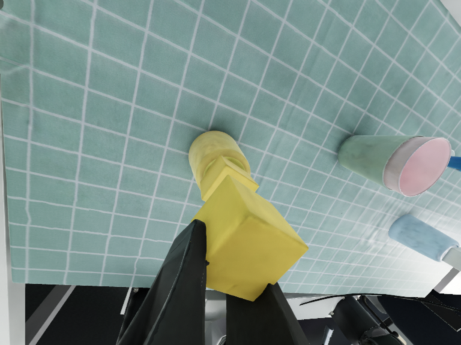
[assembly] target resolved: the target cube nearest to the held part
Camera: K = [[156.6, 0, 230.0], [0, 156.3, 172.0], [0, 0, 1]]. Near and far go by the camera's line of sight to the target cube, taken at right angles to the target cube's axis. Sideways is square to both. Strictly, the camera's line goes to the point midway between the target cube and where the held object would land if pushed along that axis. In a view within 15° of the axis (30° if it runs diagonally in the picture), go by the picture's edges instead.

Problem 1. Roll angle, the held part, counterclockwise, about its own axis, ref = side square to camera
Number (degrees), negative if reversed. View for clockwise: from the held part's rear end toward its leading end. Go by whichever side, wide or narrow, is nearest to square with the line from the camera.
34
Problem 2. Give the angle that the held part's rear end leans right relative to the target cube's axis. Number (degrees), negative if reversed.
0
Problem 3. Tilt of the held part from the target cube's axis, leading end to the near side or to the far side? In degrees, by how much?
0°
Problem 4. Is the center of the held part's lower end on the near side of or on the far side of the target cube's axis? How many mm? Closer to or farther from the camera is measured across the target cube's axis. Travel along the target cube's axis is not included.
7.9 mm to the near side
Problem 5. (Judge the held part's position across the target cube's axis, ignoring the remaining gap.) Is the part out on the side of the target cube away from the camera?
No
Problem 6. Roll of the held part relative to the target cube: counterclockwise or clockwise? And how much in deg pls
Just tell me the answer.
2° clockwise
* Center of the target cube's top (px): (231, 192)
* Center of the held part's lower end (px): (232, 211)
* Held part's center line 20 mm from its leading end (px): (242, 236)
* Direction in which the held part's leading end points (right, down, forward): [-0.21, -0.35, 0.91]
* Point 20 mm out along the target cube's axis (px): (237, 206)
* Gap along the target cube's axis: 34.2 mm
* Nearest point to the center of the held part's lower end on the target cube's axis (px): (243, 218)
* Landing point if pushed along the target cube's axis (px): (222, 187)
